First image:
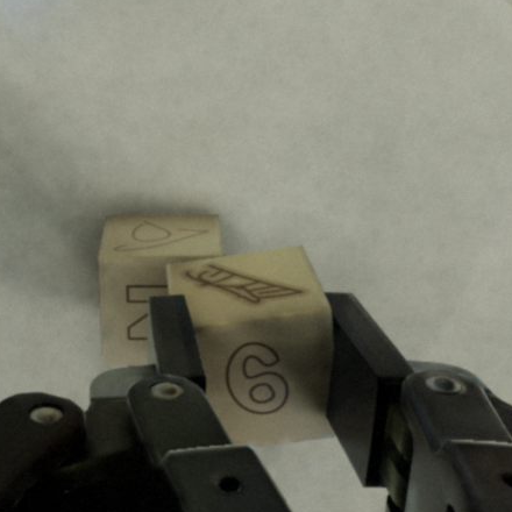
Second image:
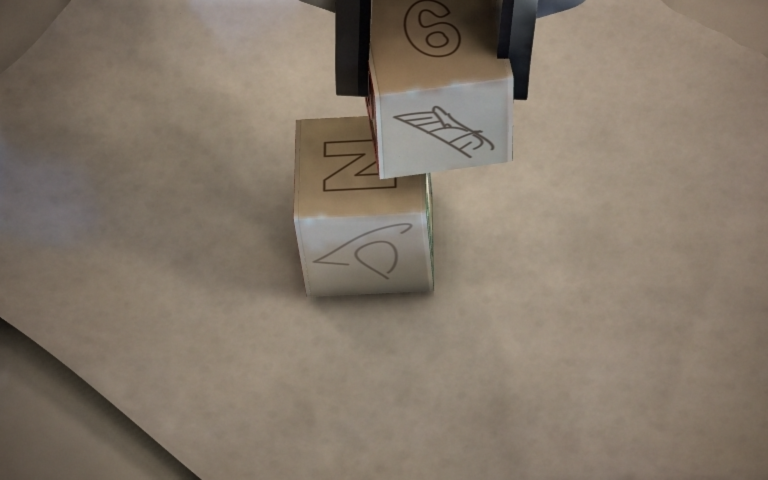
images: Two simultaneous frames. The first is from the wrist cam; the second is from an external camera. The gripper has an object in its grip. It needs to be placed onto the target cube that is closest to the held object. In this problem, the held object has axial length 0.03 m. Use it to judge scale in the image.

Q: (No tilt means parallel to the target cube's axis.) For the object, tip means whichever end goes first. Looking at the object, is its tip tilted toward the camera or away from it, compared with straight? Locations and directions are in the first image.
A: toward
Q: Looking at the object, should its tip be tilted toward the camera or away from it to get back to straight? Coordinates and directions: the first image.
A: away
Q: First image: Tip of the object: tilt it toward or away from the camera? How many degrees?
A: Away, 2°
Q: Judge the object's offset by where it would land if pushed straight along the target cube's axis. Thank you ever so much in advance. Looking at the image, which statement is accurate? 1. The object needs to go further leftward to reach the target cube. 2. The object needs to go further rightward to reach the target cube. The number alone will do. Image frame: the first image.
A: 1
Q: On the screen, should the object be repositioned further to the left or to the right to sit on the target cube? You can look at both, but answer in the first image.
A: It should be repositioned further to the left.
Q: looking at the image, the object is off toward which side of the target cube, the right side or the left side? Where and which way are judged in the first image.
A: the right side
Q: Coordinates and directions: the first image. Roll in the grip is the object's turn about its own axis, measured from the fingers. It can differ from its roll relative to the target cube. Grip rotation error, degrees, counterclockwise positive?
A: +10°
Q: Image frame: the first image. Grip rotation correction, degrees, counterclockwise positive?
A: -10°
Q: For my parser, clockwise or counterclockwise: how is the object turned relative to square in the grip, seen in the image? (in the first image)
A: counterclockwise
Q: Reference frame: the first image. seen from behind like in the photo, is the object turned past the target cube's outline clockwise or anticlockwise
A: anticlockwise
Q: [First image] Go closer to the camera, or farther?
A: Farther.
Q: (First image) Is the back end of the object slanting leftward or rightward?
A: It slants rightward.
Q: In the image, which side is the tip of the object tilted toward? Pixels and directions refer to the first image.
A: Left
